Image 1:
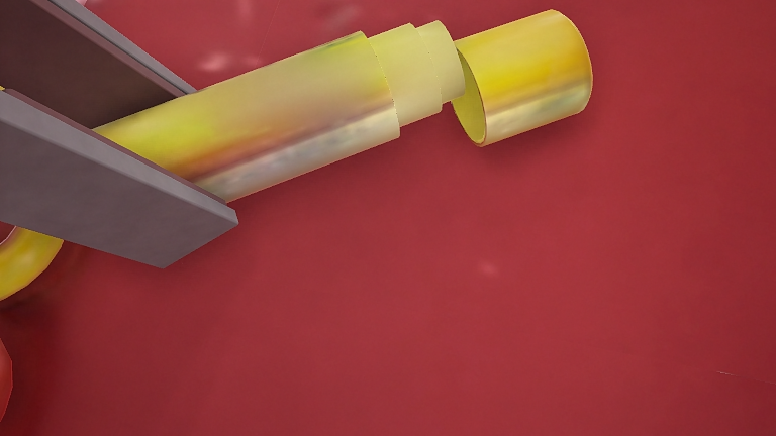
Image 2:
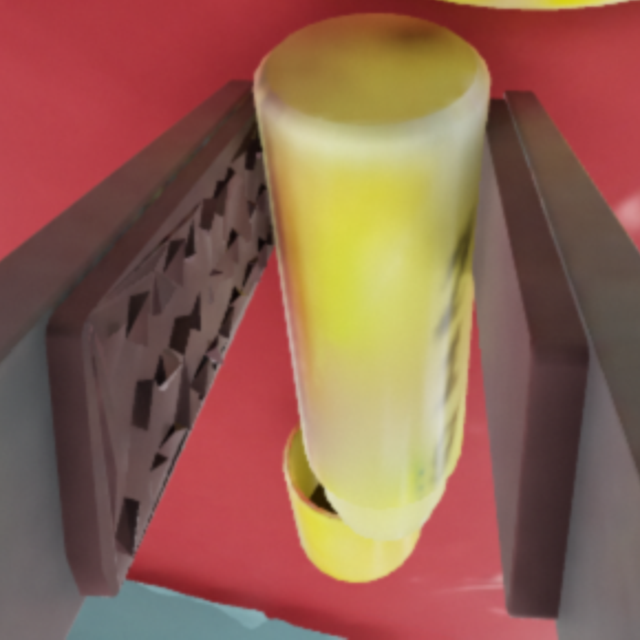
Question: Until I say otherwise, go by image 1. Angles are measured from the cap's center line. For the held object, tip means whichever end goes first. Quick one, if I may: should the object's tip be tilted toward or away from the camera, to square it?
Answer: Away

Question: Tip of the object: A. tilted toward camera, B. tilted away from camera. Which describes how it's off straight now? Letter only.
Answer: A

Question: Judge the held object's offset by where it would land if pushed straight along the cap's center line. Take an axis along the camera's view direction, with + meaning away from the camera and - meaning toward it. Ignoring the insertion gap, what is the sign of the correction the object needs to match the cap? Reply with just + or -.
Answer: +

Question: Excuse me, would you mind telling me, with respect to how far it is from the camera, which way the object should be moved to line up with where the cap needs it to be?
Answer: Farther from the camera

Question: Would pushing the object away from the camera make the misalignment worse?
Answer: No

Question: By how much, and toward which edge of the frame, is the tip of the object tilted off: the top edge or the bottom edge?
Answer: 2.0° toward the top edge

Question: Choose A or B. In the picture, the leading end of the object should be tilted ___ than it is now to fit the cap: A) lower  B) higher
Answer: A

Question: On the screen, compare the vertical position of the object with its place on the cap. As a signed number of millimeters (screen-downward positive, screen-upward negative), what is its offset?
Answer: -8.7 mm
